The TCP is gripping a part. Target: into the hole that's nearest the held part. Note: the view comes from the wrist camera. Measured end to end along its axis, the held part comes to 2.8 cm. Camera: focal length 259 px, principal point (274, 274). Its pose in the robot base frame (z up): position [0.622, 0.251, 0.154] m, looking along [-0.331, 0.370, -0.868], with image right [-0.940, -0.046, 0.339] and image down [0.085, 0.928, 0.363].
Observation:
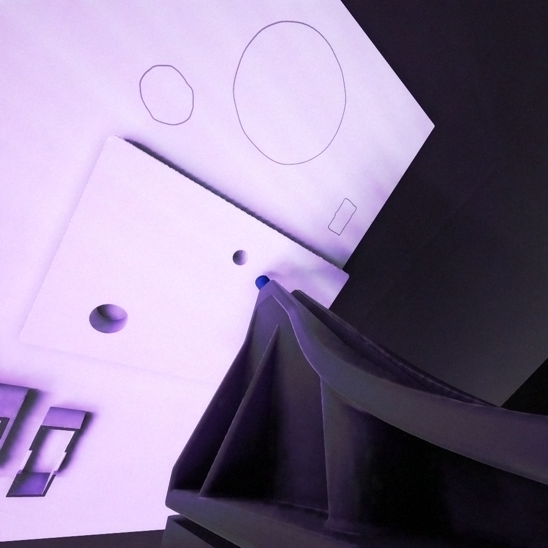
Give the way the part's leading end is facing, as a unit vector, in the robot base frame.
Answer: [0.01, -0.01, -1.00]

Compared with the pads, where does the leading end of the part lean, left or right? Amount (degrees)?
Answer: Hard to tell from this view: probably between 14° left and 16° right. A closer look or another angle would help.

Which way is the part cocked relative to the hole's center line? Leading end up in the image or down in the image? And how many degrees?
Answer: Can't tell exactly from this view: probably between 17° up and 13° down. A closer look or another angle would help.

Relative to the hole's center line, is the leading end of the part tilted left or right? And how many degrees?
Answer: Hard to tell from this view: probably between 6° left and 23° right. I'd look again from closer, or from another side.

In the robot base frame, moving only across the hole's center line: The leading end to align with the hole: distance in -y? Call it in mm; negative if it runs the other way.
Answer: 11.2

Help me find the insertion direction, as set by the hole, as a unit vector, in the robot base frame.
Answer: [0.00, 0.00, -1.00]

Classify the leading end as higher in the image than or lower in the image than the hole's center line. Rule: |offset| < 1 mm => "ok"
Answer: Lower

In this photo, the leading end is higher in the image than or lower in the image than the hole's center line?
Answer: Lower

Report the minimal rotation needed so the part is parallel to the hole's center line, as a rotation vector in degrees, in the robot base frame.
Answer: [1, 1, 0]

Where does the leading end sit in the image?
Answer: (261, 281)

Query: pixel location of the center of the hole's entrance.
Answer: (240, 257)

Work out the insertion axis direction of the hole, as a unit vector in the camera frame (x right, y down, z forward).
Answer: [-0.34, -0.36, 0.87]

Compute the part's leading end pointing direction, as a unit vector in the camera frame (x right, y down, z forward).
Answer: [-0.35, -0.37, 0.86]

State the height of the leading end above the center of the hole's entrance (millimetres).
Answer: 9.8 mm

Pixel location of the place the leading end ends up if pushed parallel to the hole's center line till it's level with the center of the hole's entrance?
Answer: (256, 274)
